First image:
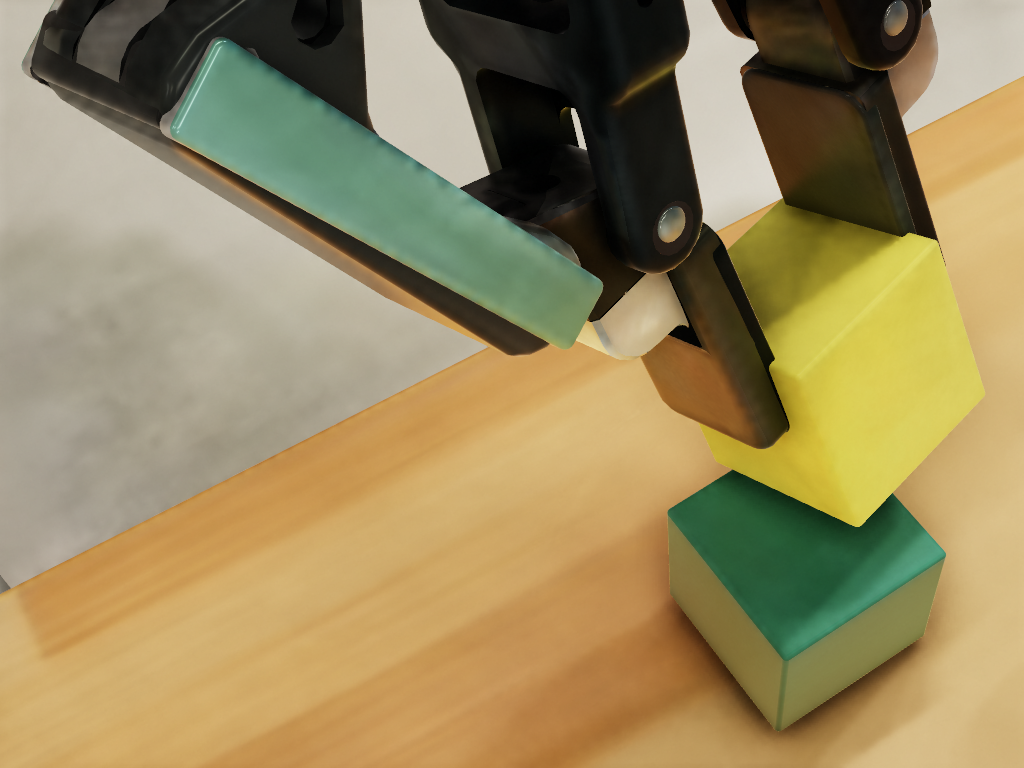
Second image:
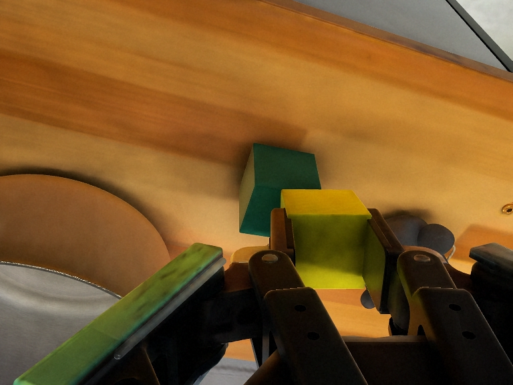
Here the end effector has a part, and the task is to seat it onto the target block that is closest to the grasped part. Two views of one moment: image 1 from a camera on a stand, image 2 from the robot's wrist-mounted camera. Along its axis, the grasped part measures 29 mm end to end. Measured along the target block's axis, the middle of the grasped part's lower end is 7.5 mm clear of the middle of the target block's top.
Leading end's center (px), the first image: (848, 430)
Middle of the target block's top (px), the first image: (804, 531)
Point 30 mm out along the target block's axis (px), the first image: (816, 426)
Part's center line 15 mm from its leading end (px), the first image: (819, 355)
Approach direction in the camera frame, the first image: [0.09, 0.53, 0.84]
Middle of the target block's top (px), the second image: (279, 215)
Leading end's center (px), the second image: (314, 222)
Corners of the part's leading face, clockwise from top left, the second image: (280, 188), (352, 189), (347, 254), (278, 254)
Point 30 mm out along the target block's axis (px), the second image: (285, 272)
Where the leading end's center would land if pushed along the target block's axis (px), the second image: (312, 209)
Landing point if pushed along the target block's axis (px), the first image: (844, 455)

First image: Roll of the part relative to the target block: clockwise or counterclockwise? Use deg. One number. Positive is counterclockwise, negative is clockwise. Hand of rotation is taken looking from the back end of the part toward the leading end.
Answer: 13

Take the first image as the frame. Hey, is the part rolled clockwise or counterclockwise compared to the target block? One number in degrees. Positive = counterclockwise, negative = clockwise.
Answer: 13

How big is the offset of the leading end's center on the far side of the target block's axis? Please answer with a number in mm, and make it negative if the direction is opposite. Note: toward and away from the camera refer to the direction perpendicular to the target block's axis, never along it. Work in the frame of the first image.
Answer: 14

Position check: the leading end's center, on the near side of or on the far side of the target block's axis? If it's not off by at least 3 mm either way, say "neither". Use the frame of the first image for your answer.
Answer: Far side

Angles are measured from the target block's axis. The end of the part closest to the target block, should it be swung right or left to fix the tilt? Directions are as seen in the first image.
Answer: It should be swung left.

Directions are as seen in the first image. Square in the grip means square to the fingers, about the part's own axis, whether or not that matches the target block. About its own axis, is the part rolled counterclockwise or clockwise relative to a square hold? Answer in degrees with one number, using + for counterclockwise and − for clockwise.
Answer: -1

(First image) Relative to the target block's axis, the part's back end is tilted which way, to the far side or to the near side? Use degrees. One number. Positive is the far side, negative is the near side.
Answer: 14
